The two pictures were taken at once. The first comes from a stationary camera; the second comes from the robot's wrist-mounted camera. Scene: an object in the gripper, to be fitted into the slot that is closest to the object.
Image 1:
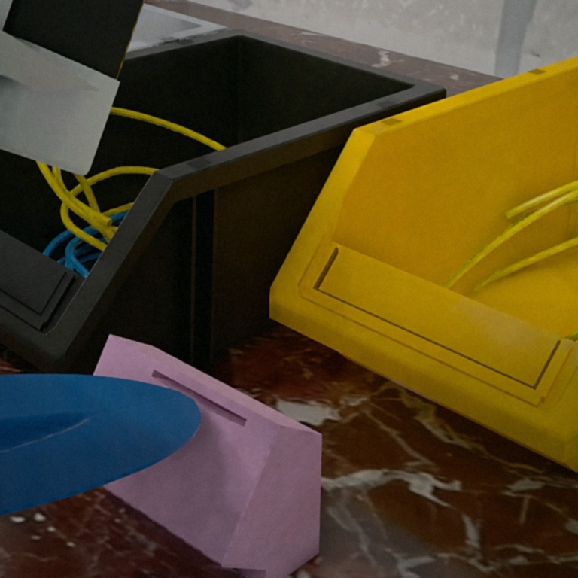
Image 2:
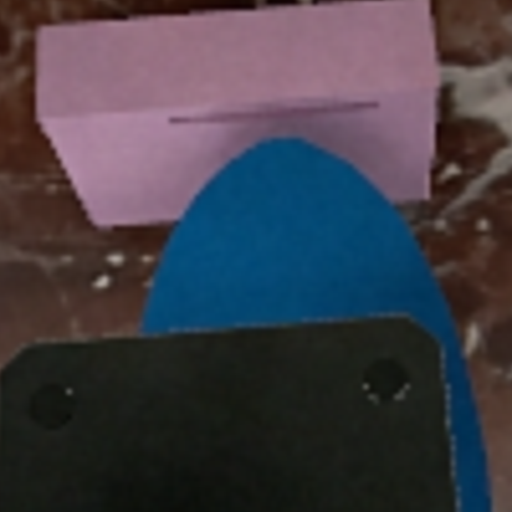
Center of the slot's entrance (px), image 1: (196, 398)
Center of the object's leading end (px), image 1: (185, 397)
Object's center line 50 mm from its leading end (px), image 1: (20, 430)
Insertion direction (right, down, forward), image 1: [0.58, 0.23, 0.78]
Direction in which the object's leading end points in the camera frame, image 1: [0.68, -0.08, 0.73]
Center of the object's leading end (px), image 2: (280, 138)
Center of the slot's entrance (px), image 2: (275, 114)
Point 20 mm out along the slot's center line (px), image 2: (282, 217)
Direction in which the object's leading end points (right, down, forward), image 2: [-0.08, -1.00, -0.01]
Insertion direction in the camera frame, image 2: [-0.09, -0.95, 0.31]
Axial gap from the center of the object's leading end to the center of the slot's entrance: 4.8 mm
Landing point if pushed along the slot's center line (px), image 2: (278, 114)
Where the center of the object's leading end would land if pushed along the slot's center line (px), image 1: (197, 400)
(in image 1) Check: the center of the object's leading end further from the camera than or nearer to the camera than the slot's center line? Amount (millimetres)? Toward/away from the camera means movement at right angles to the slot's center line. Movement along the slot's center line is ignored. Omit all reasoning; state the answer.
Nearer, 0.5 mm
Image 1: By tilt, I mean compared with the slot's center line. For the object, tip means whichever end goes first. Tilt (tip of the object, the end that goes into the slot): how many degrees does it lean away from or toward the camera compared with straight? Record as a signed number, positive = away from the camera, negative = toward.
-5°
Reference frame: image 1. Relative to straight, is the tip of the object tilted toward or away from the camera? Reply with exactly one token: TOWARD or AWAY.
TOWARD
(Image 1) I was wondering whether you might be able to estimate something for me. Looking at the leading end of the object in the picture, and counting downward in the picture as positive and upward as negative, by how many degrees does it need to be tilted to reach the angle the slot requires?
+18°
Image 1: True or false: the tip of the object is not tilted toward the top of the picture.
False
